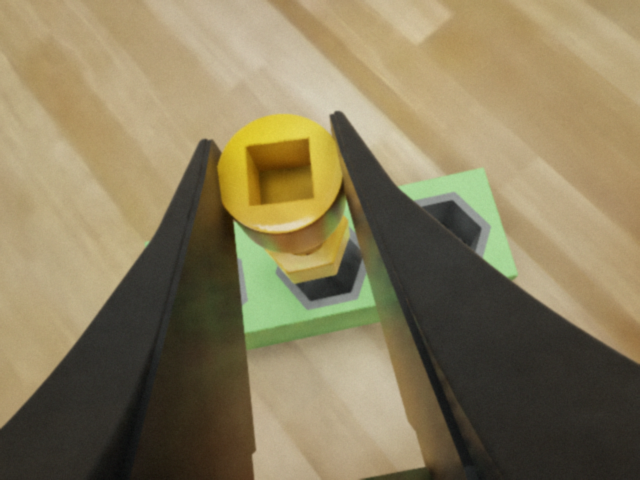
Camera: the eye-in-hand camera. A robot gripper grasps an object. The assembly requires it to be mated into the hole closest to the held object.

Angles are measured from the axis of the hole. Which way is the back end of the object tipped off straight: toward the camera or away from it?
The back end is tipped toward the camera.
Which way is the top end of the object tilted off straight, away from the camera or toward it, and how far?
Toward the camera, 2 degrees
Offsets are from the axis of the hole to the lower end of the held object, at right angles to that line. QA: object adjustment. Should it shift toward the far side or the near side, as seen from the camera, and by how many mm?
Near side, 1.8 mm
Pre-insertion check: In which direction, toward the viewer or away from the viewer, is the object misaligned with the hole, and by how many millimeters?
Away from the viewer, 1.8 mm
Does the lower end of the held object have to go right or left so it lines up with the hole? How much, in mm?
right, 3.0 mm
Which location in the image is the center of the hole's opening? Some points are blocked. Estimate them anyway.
(323, 262)
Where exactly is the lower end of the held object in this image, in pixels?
(308, 244)
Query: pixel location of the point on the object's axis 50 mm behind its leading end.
(288, 195)
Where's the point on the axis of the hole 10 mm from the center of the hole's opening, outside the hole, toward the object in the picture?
(321, 255)
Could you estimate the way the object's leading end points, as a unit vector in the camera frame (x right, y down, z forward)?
[0.08, 0.25, 0.96]
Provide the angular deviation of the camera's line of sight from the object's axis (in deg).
15°
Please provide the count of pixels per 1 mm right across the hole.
2.6
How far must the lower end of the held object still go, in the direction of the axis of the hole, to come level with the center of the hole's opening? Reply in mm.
22.4 mm
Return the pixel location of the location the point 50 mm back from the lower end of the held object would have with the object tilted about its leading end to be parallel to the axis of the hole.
(286, 187)
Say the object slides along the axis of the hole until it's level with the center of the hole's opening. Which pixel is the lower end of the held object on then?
(314, 261)
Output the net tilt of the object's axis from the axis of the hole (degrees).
2°
